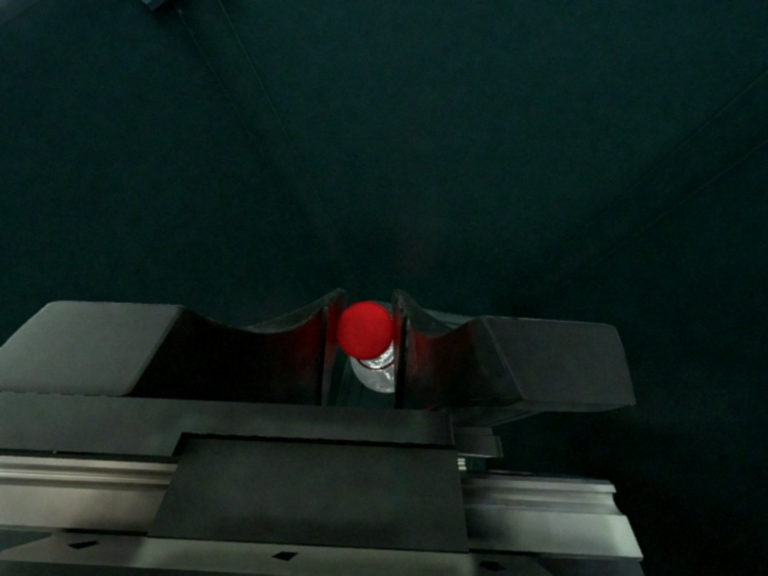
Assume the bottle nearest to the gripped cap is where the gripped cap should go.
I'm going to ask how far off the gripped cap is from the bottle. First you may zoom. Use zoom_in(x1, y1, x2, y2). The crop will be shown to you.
zoom_in(310, 280, 420, 390)
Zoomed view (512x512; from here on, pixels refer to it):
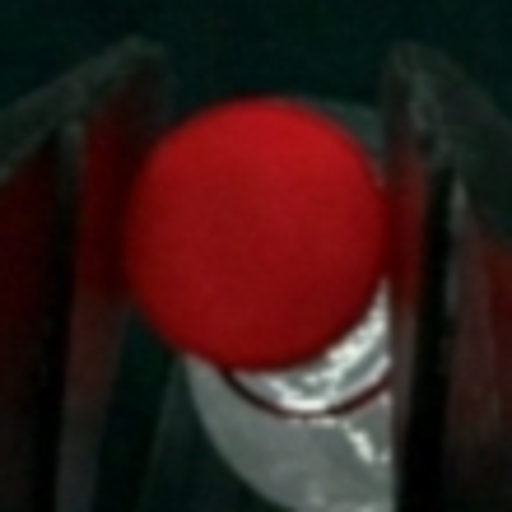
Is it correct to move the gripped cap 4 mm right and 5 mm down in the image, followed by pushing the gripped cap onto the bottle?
Not yet. Swing the gripped cap's rear end 6° left and 4° up in the image, pivoting on its leading end. Then make that move, and push it straight on.
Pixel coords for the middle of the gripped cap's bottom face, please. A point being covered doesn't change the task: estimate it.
(264, 244)
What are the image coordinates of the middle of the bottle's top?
(294, 287)
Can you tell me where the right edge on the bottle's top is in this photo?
(392, 285)
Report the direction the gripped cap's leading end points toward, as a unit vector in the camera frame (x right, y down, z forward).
[0.01, 0.31, 0.95]
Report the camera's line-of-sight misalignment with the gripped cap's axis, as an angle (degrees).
8°
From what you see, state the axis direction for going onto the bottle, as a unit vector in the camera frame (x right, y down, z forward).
[0.11, 0.37, 0.92]
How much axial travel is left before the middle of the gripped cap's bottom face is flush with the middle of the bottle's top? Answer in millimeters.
Can't tell exactly when looking along the axis: about 0 to 15 mm. A look from the side would help.
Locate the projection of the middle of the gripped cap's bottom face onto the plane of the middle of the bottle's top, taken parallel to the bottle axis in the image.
(268, 249)
